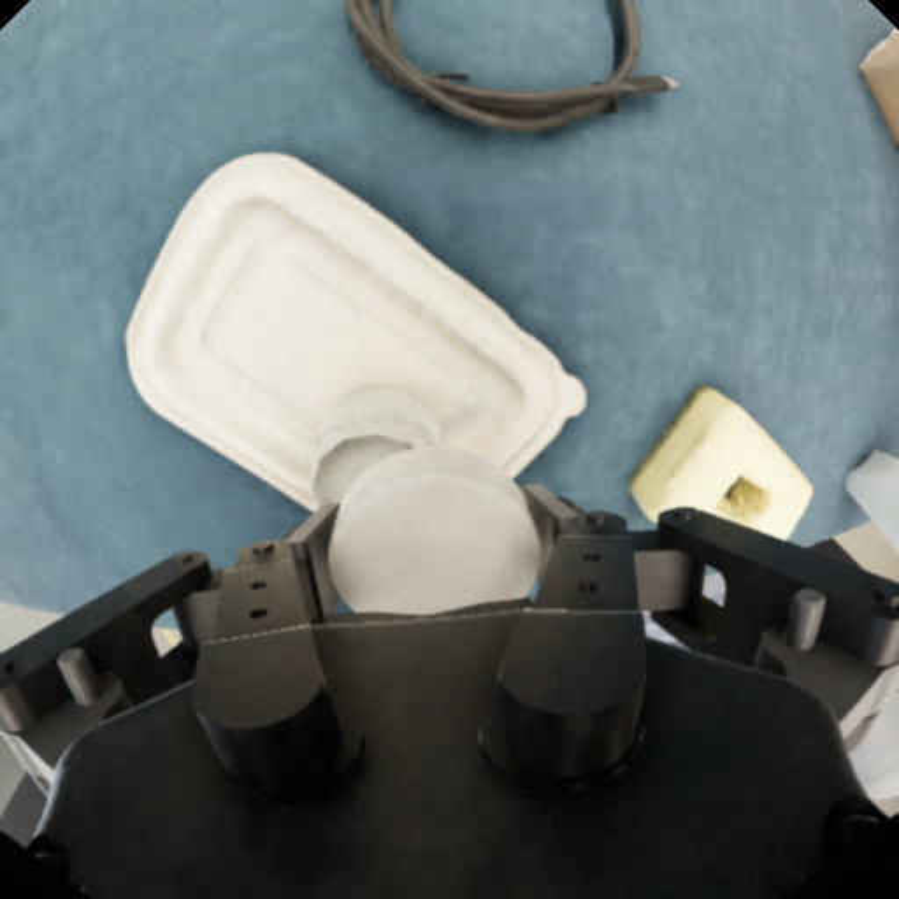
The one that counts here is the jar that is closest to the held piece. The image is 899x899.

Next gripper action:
Swing the held piece's back end 2.3° to the far side, pivoting on its leading end. Move the held piece 19 mm left and 8 mm to the far side. Then guide it straight on.
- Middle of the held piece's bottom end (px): (433, 533)
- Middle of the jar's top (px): (374, 491)
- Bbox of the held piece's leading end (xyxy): [337, 445, 527, 601]
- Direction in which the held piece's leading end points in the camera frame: [-0.06, -0.42, 0.90]
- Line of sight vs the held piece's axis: 36.4°
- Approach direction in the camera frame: [-0.08, -0.46, 0.88]
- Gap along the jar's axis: 33 mm
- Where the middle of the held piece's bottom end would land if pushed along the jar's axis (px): (428, 473)
